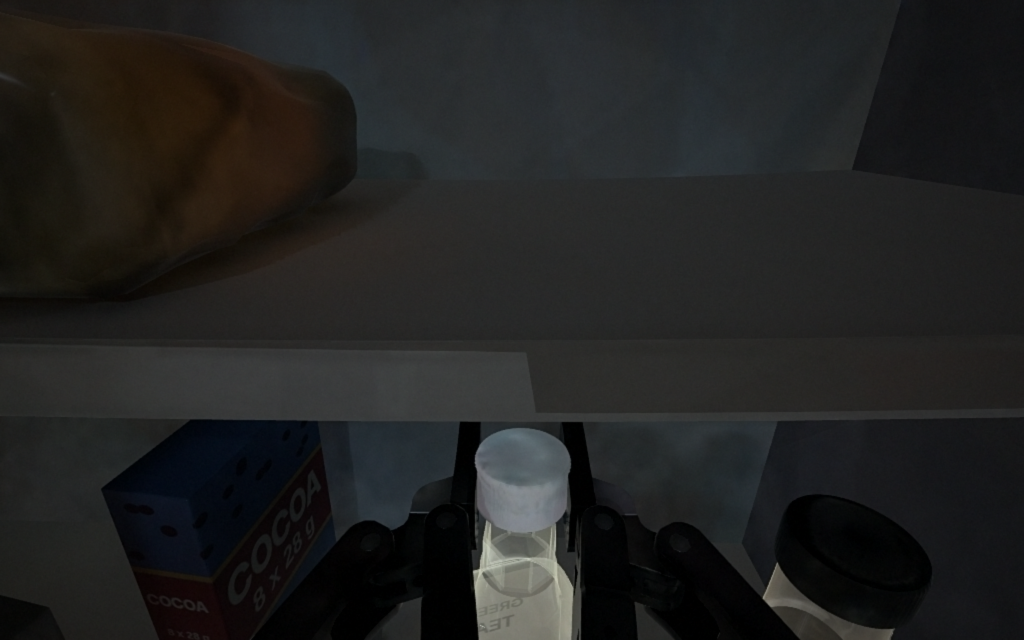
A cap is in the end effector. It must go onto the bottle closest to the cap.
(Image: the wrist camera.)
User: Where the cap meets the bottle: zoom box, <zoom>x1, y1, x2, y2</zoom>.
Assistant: <zoom>450, 430, 610, 590</zoom>
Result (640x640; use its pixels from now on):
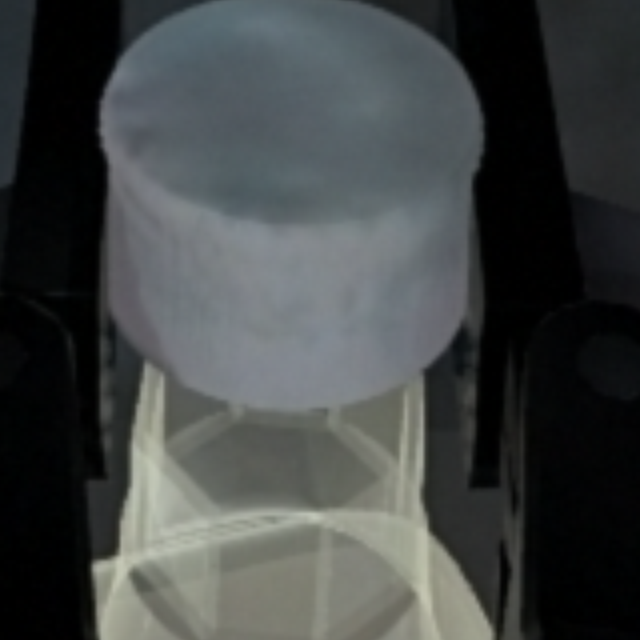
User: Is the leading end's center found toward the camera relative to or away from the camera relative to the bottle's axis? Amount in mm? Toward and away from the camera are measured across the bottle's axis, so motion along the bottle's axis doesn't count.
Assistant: 4 mm away
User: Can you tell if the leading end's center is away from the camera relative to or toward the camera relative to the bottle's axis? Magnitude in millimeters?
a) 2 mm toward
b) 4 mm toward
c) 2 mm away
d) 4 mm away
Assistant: d
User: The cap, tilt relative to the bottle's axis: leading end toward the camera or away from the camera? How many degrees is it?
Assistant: 1.2 degrees toward
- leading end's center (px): x=285, y=266
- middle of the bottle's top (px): x=281, y=405
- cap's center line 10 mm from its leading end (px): x=289, y=167
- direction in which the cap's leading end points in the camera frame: [-0.02, 0.93, 0.36]
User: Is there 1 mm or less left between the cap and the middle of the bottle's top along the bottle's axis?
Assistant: no
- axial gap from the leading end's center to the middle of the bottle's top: 11 mm
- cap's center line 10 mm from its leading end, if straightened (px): x=290, y=169
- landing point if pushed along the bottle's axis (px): x=279, y=365
